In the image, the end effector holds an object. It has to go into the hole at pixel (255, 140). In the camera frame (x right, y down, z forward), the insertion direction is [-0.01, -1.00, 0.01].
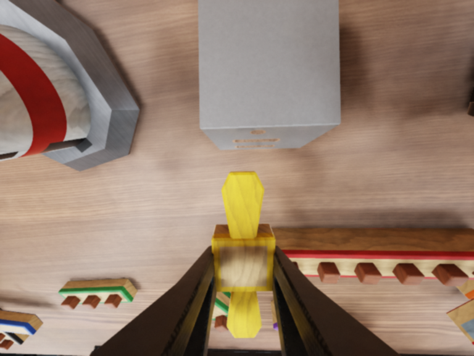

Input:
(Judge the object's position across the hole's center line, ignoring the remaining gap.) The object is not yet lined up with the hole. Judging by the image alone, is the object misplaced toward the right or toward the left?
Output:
Toward the left

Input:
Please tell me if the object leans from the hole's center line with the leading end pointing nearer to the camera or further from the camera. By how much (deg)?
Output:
Nearer, 12.6°

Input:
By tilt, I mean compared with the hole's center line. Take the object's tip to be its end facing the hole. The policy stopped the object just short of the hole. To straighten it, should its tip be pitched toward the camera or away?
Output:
Its tip should be pitched away from the camera.

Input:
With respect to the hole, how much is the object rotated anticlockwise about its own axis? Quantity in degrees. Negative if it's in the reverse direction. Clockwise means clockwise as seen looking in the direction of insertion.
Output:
-3.4

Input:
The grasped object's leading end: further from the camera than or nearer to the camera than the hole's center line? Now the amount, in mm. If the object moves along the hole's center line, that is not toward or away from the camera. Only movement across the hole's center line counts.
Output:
Nearer, 5 mm

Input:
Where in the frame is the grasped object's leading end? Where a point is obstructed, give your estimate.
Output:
[242, 171]

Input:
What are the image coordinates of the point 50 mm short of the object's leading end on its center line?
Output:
[243, 265]

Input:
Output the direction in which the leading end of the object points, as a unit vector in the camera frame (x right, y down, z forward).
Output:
[-0.02, -0.98, -0.21]

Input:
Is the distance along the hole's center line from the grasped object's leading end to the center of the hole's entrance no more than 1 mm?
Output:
No

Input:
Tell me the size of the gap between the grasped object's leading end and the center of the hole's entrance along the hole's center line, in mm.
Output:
15 mm

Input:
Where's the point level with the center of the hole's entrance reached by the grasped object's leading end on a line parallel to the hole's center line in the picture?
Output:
[242, 138]

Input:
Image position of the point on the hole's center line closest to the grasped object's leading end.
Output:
[256, 172]
